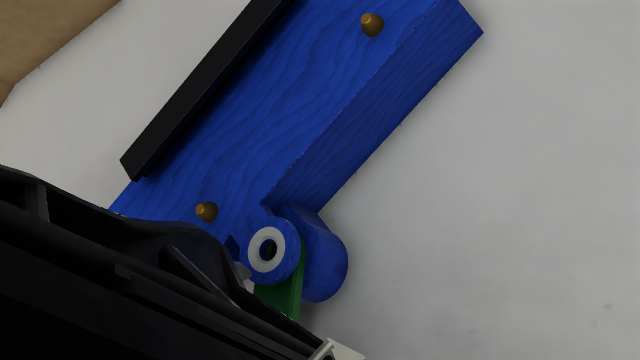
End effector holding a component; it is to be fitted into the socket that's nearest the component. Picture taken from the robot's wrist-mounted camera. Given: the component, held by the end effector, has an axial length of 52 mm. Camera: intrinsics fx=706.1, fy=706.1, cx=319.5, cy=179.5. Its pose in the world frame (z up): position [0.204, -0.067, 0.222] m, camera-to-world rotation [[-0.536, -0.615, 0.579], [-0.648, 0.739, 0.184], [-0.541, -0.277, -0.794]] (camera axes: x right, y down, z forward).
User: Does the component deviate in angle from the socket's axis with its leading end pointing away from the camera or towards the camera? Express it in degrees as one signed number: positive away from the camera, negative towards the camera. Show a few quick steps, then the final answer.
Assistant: If it were straight, the component would be seen about 40° from end-on
It's seen about 37° from end-on
Its back end leans 40 - 37 = 3° towards the camera, so its leading end points away from the camera
So: 3
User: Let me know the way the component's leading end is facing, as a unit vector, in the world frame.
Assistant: [0.09, -0.04, -0.99]
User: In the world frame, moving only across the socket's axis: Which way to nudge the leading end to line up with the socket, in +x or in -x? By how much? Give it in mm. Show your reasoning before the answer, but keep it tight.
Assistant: Move down in the image ≈ -9.7 mm, along [-0.51, 0.86, 0.00]
Move away from the camera ≈ 2.4 mm, along [0.86, 0.51, 0.00]
x: -9.7 × -0.51 + 2.4 × 0.86 = 7.0 mm
So: 7.0 mm +x
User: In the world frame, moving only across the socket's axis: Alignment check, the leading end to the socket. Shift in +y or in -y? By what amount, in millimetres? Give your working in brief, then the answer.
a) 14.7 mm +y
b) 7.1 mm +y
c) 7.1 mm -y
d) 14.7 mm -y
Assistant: Move down in the image ≈ -9.7 mm, along [-0.51, 0.86, 0.00]
Move away from the camera ≈ 2.4 mm, along [0.86, 0.51, 0.00]
y: -9.7 × 0.86 + 2.4 × 0.51 = -7.1 mm
So: c
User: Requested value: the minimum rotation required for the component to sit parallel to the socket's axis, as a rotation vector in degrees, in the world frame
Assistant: [2, 5, 0]
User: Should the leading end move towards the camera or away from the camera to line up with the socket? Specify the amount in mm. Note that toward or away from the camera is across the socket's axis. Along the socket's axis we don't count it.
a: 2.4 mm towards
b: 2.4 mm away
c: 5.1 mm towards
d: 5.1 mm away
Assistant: b
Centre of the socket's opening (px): [266, 249]
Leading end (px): [249, 274]
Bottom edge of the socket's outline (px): [262, 261]
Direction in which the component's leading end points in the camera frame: [0.51, 0.19, 0.84]
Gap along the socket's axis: 7.6 mm
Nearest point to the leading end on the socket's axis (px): [252, 244]
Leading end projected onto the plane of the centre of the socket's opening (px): [263, 278]
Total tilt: 6°
